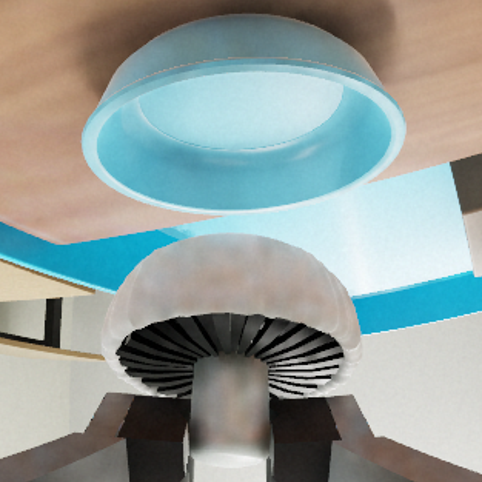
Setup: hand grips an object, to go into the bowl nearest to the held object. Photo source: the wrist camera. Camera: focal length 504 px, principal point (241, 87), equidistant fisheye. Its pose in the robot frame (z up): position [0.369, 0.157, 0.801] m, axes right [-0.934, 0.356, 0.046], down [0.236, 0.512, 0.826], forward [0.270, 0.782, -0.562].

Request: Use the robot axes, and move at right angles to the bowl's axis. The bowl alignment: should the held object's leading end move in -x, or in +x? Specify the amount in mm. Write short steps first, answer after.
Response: Move right ≈ 3.7 mm, along [-0.94, 0.35, 0.00]
Move away from the camera ≈ 3.6 mm, along [0.35, 0.94, 0.00]
x: 3.7 × -0.94 + 3.6 × 0.35 = -2.2 mm
Answer: -x, 2.2 mm

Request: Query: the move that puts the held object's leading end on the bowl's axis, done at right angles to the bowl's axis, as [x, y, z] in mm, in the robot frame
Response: [-2.2, 4.7, 0.0]

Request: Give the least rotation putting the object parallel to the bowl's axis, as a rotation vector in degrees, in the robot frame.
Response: [-22, 5, 0]

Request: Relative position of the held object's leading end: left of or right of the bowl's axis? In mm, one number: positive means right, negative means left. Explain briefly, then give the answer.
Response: Leading end at (233, 284), bowl at (245, 161)
Gap along the axis ≈ 28.8 mm
Pushed straight in, it lands at (228, 154)
Its miss has a component of 16.9 px left
Scale that way ≈ 4.51 px/mm
Offset = 16.9 / 4.51 = 3.7 mm
Answer: -3.7

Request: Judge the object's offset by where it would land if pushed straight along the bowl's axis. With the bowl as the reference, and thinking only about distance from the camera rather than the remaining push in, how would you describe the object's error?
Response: Closer to the camera than the target

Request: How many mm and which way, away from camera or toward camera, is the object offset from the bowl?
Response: 3.6 mm toward the camera.

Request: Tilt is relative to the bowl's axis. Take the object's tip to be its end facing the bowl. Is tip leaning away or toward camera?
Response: away

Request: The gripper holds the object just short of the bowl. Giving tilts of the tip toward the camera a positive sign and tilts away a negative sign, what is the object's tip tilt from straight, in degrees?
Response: -22°

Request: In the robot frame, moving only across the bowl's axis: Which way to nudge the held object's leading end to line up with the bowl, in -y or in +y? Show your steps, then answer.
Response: Move right ≈ 3.7 mm, along [-0.94, 0.35, 0.00]
Move away from the camera ≈ 3.6 mm, along [0.35, 0.94, 0.00]
y: 3.7 × 0.35 + 3.6 × 0.94 = 4.7 mm
Answer: +y

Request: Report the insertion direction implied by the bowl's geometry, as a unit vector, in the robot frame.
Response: [0.00, 0.00, -1.00]

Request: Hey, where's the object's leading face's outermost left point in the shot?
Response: (143, 283)

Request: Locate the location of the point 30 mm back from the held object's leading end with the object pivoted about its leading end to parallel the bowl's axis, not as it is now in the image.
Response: (240, 436)
